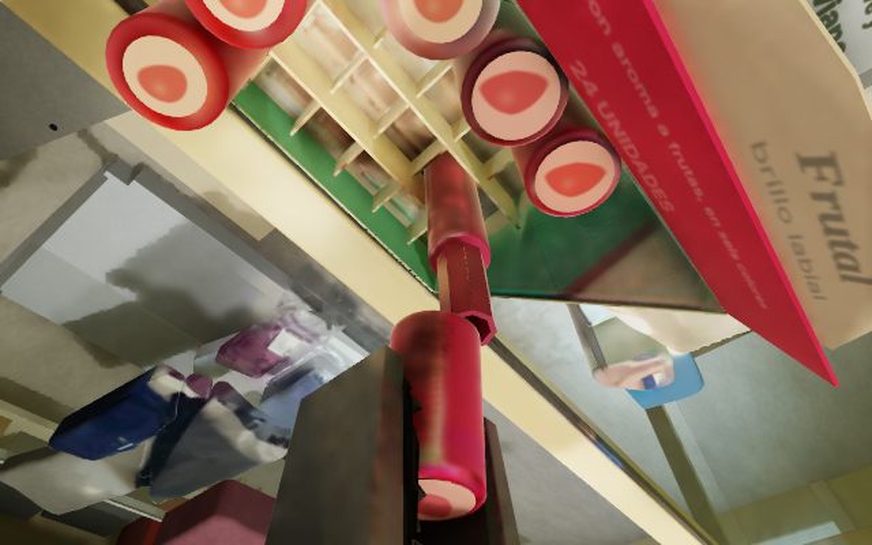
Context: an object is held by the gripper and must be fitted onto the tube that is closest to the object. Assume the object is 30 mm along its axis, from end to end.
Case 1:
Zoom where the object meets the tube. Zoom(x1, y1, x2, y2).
zoom(200, 95, 650, 545)
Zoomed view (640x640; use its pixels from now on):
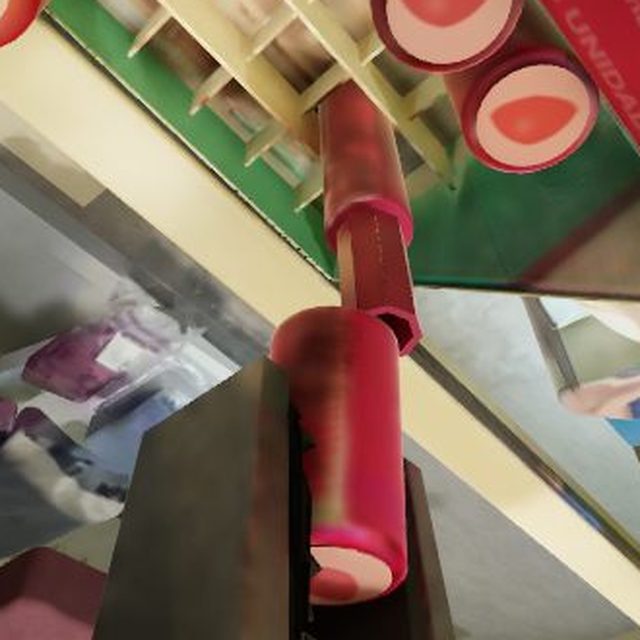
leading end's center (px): (334,346)
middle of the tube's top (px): (383,335)
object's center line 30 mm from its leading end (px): (324,575)
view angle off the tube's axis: 46°
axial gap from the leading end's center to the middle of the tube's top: 14.6 mm
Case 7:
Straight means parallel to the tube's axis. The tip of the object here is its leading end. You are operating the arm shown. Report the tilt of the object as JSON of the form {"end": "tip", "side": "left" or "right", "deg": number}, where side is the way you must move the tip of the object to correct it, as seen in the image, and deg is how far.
{"end": "tip", "side": "left", "deg": 5}
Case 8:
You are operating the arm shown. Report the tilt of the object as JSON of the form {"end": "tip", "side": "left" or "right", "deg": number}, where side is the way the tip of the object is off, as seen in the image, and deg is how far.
{"end": "tip", "side": "right", "deg": 5}
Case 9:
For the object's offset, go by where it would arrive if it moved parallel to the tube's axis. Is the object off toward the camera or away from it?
toward
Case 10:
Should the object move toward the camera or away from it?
away
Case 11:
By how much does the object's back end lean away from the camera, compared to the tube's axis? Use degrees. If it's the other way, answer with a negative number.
3
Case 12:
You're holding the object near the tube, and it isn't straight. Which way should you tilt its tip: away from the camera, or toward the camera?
away
